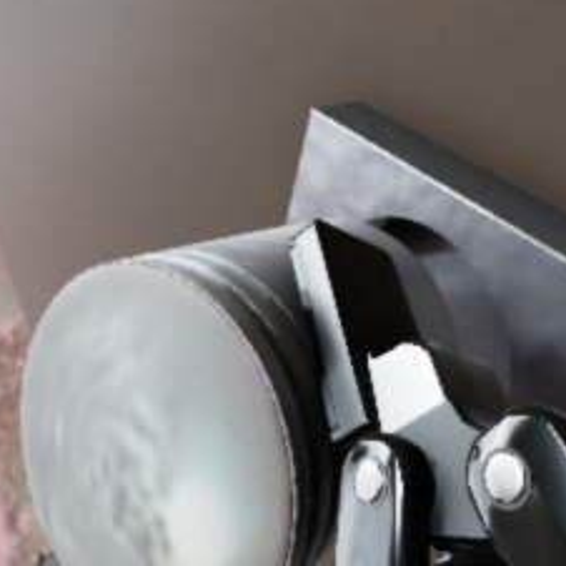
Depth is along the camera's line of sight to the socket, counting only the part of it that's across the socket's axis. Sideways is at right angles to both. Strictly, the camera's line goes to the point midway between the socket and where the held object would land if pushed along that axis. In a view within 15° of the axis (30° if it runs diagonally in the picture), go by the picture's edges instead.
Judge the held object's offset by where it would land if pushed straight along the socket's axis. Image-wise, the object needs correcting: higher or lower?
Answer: Lower
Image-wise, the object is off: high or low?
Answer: High
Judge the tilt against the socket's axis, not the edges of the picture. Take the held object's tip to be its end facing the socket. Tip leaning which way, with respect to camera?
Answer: Away from the camera.
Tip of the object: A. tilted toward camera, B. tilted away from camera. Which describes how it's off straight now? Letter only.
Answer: B
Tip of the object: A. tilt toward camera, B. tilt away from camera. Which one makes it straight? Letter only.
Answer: A
